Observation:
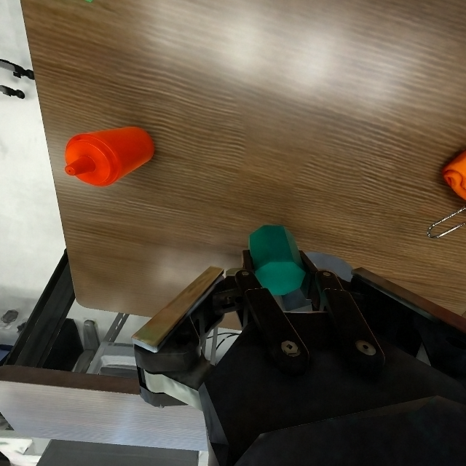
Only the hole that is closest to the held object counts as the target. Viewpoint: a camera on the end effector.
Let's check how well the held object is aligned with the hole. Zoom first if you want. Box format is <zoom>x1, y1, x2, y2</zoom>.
<zoom>230, 200, 380, 350</zoom>
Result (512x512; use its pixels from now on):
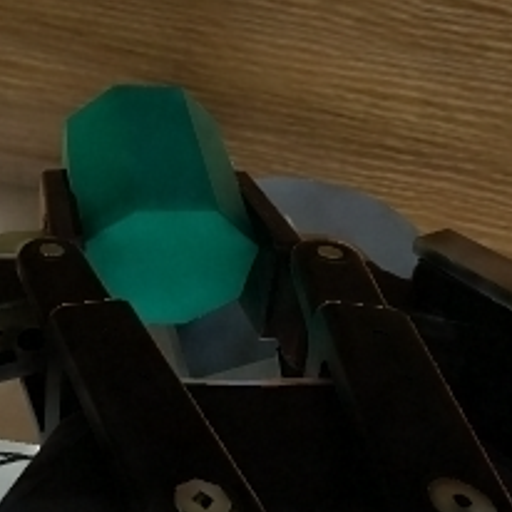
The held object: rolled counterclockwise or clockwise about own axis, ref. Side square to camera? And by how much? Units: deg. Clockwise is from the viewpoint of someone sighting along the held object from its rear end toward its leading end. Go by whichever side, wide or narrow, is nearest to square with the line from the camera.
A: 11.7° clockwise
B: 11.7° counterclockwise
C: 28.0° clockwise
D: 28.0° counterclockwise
C
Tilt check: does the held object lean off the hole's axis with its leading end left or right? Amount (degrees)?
Right, 21.0°
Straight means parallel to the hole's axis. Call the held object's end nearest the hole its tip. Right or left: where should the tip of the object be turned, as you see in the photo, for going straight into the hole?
left
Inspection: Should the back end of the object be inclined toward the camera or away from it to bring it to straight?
The back end should be inclined 8.9° away from the camera.
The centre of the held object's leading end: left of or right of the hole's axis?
Left
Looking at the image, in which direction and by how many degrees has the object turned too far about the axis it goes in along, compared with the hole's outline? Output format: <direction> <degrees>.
clockwise 6.8
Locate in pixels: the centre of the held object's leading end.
(195, 240)
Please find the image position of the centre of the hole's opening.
(239, 291)
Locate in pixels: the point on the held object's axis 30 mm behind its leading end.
(118, 176)
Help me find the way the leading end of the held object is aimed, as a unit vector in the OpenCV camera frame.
[0.70, 0.56, 0.45]
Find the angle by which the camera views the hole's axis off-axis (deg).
44.5°
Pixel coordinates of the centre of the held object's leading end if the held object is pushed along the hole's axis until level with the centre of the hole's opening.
(216, 296)
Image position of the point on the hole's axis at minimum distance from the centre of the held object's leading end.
(219, 234)
